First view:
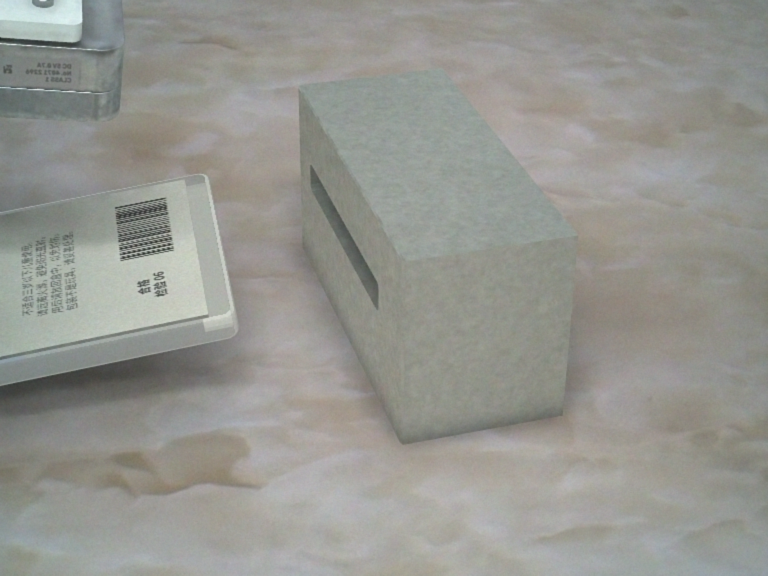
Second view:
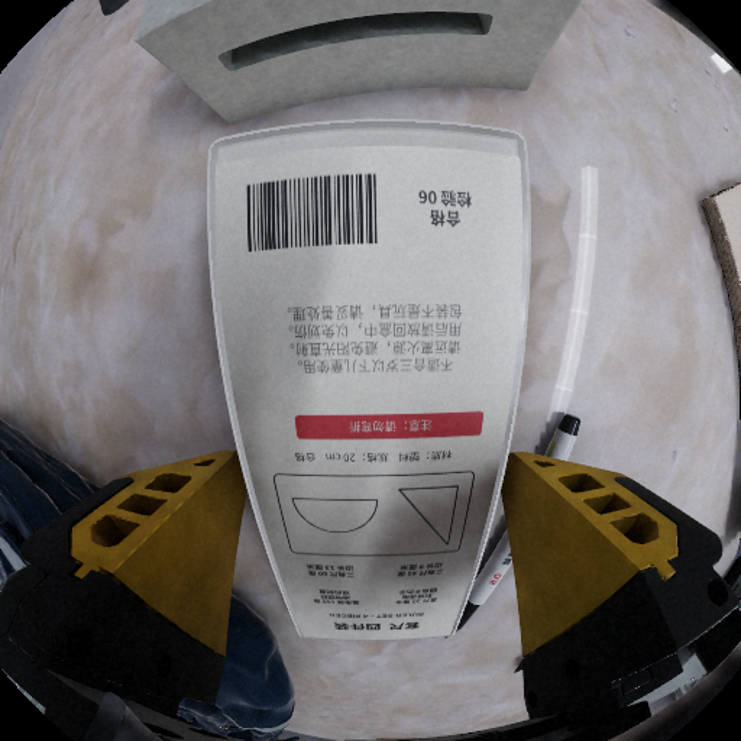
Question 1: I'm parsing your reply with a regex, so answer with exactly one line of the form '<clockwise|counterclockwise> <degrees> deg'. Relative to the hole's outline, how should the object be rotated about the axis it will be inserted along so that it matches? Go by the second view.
counterclockwise 4 deg
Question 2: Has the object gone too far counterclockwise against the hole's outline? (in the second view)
No
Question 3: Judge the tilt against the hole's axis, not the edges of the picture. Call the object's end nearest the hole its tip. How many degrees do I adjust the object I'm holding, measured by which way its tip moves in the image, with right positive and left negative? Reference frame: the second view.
-6°
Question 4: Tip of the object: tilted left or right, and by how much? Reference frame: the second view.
Right by 6°
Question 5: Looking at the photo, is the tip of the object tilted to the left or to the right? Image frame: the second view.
To the right.
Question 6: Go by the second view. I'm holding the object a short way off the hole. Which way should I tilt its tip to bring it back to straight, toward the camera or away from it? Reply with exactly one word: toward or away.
away
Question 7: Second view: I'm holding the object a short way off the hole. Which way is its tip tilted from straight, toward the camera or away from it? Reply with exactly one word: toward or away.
toward
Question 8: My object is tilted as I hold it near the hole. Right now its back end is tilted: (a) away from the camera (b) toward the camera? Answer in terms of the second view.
a
